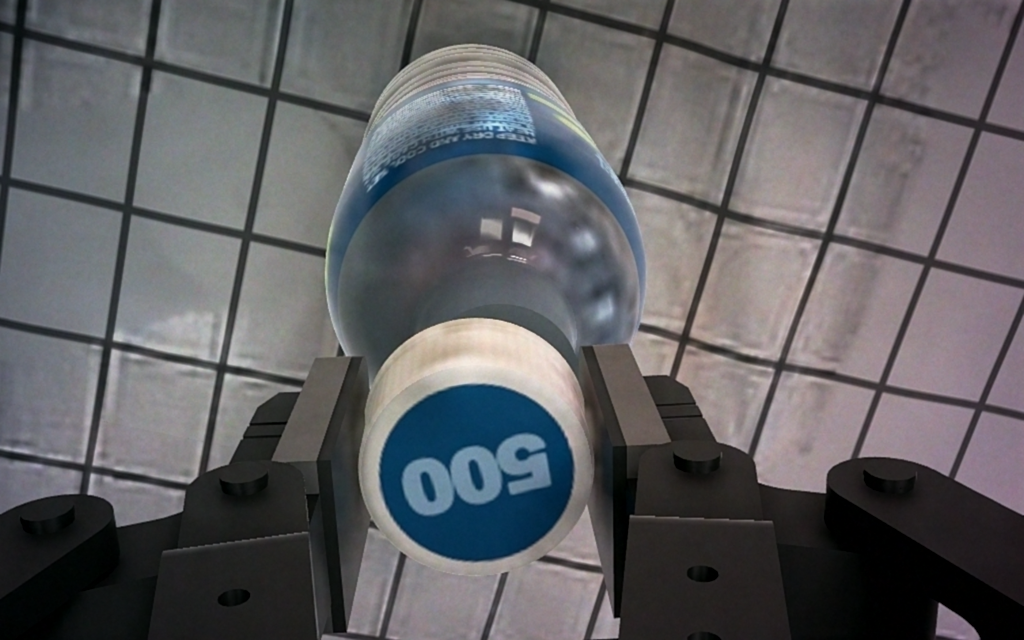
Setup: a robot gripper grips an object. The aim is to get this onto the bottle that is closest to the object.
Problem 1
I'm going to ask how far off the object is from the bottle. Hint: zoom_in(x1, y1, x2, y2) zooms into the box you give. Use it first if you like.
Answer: zoom_in(270, 190, 670, 590)
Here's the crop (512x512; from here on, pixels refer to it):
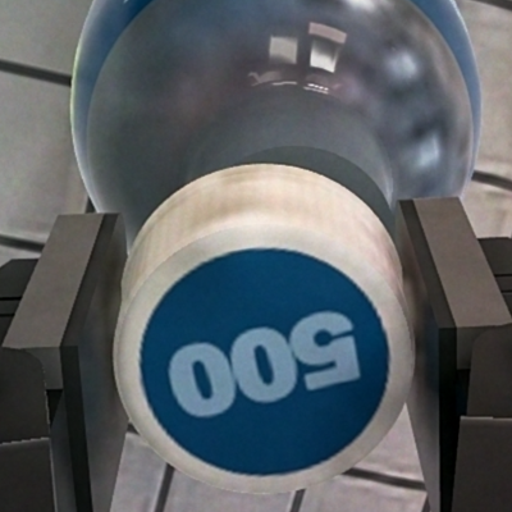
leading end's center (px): (263, 298)
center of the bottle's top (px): (292, 244)
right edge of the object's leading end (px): (404, 285)
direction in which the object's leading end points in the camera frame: [-0.04, -0.30, 0.95]
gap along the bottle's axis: 14.9 mm
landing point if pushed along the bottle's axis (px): (260, 245)
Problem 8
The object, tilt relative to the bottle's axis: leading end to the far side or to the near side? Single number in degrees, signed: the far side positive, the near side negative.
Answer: 2
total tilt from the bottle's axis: 2°
